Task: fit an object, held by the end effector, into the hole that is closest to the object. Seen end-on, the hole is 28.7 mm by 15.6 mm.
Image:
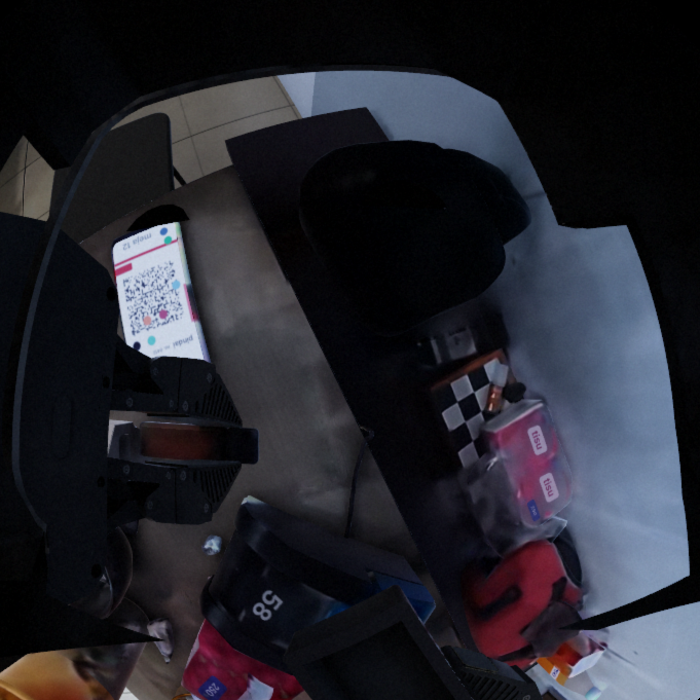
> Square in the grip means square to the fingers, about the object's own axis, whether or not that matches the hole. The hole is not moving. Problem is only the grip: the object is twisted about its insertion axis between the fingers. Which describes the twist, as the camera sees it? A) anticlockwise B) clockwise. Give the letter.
A
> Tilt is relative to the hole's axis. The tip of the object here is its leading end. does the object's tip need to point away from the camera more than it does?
no
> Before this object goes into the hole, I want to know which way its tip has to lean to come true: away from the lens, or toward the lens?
Toward the lens
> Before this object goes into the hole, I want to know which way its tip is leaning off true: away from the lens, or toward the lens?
Away from the lens
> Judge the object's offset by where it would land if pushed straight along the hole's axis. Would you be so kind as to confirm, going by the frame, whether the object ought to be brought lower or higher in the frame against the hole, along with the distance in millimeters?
Lower, 12.9 mm
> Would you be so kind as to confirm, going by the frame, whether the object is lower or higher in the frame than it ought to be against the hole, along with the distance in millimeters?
Higher, 12.9 mm
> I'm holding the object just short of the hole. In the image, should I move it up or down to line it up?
down
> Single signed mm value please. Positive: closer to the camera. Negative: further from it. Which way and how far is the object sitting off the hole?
-14.1
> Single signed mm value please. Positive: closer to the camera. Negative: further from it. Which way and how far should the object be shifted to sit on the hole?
14.1
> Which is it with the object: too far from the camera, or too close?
Too far from the camera, 14.1 mm.
